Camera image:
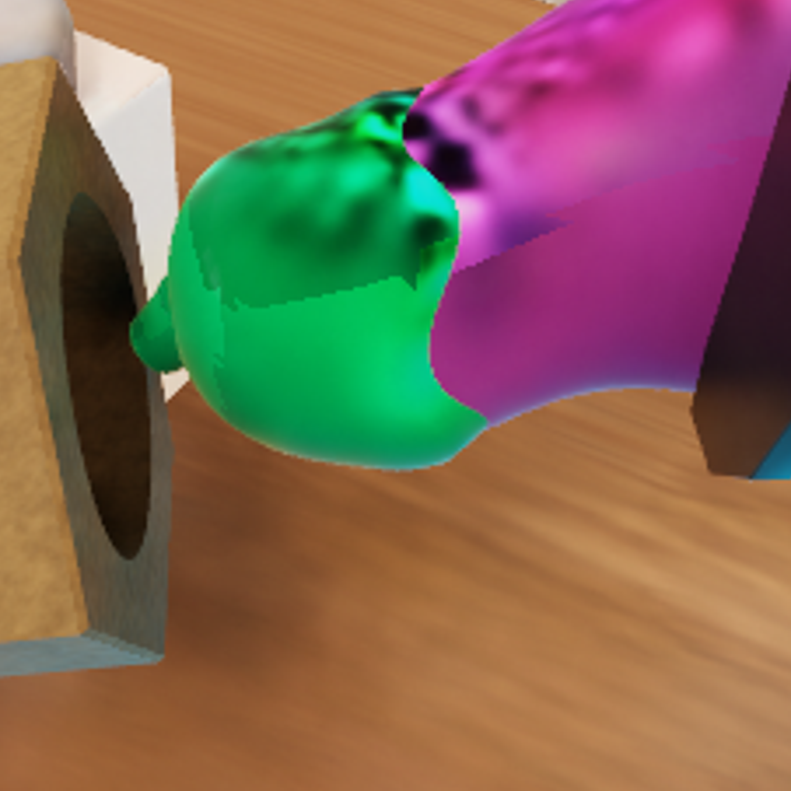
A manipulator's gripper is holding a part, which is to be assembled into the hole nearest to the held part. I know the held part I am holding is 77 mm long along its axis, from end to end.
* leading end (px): (133, 343)
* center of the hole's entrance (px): (114, 375)
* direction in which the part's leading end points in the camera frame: [-0.96, 0.20, 0.19]
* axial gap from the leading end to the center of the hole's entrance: 1.9 mm
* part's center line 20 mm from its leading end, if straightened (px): (392, 307)
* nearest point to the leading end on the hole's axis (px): (138, 372)
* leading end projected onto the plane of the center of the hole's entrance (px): (109, 346)

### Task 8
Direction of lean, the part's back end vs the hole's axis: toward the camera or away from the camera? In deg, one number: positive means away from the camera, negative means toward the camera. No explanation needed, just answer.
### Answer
0

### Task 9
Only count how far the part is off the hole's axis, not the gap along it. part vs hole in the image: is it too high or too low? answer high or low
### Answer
high

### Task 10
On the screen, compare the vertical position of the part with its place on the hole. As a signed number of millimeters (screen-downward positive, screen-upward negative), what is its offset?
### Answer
-2.3 mm

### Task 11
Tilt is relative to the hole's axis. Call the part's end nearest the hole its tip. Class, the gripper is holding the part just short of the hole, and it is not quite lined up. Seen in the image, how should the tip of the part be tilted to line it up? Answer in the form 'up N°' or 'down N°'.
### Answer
up 4°
